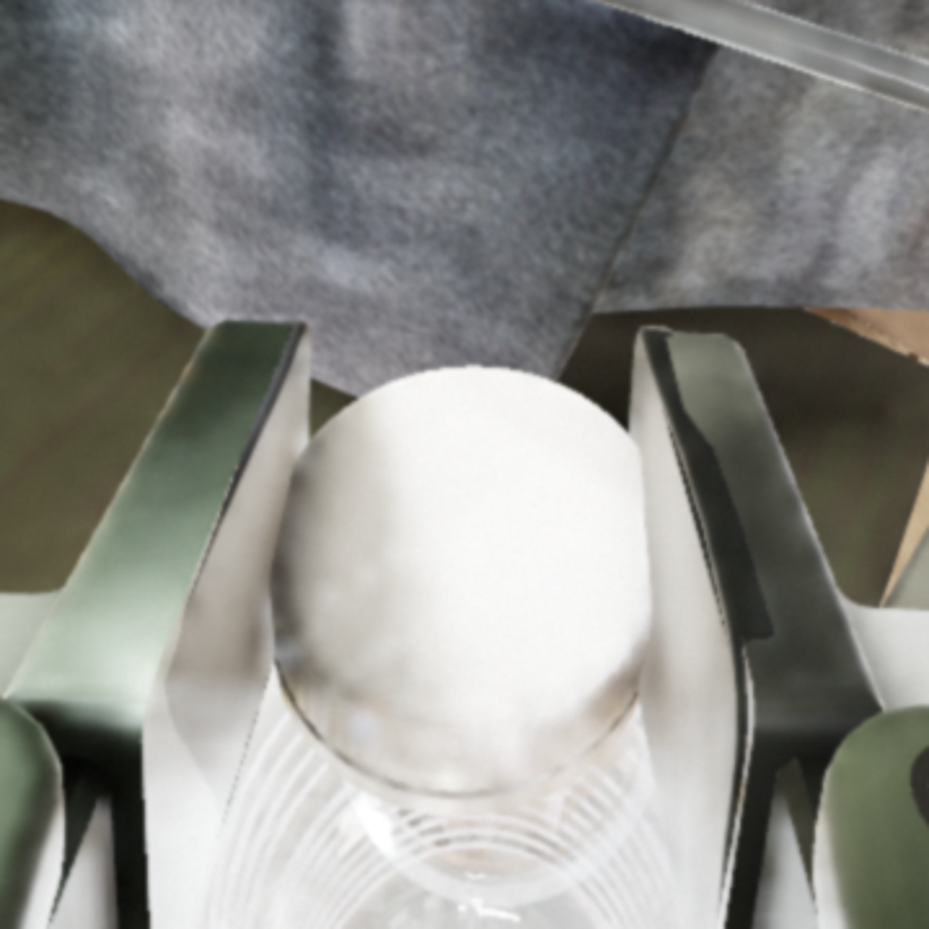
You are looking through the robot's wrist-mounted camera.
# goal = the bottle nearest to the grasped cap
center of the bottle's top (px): (509, 654)
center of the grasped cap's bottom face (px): (468, 608)
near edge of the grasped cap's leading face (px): (449, 818)
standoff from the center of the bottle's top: 12.9 mm
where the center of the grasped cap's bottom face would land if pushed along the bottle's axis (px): (465, 678)

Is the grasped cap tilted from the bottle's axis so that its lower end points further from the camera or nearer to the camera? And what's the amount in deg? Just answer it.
5° nearer

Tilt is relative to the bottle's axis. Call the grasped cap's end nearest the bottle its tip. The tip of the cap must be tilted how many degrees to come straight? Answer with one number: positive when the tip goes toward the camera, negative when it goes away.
-5°

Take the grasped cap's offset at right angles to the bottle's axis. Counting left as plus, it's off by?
3.5 mm

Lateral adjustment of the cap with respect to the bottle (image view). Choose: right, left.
Right

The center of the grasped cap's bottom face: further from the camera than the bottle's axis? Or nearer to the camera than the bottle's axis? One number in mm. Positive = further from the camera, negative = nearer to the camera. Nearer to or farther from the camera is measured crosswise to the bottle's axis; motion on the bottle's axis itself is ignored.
-2.1

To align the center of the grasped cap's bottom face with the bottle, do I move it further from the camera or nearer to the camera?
further
